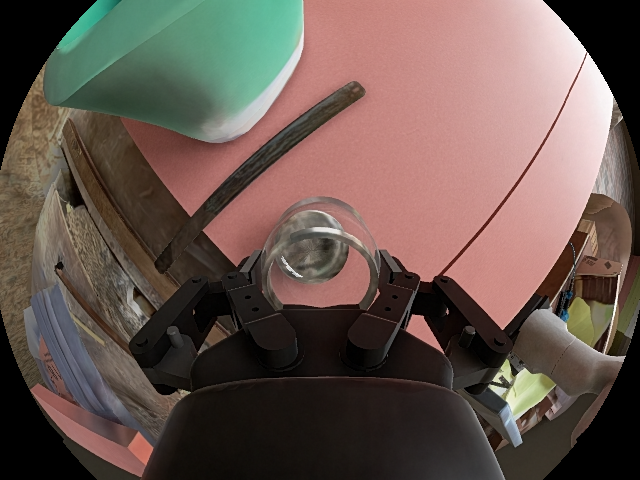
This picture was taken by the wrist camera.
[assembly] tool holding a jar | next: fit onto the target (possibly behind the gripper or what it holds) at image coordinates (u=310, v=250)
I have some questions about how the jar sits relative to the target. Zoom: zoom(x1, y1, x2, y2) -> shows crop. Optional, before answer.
zoom(260, 190, 390, 320)
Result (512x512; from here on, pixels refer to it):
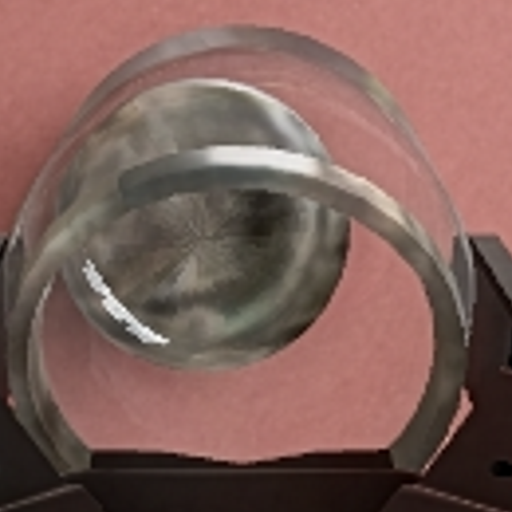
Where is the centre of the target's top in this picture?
(200, 238)
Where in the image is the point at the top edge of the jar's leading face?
(240, 33)
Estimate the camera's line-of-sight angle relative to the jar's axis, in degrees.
23 degrees
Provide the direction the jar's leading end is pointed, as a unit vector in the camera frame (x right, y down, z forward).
[0.01, -0.38, 0.92]
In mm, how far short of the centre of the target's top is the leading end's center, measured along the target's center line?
Can't tell exactly when looking along the axis: probably 2 to 23 mm. A side view would settle it.
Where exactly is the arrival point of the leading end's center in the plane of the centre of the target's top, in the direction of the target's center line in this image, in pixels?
(238, 187)
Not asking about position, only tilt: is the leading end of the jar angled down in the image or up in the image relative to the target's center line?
up
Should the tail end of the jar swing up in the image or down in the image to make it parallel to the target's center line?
up
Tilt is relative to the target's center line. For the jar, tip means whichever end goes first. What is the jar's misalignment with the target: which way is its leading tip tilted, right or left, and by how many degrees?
Right, 2 degrees
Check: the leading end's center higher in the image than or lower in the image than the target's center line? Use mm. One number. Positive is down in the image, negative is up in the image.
-11.8
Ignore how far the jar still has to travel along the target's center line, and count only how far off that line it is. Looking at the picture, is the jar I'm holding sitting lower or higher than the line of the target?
higher
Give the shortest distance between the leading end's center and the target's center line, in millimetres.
14.6 mm
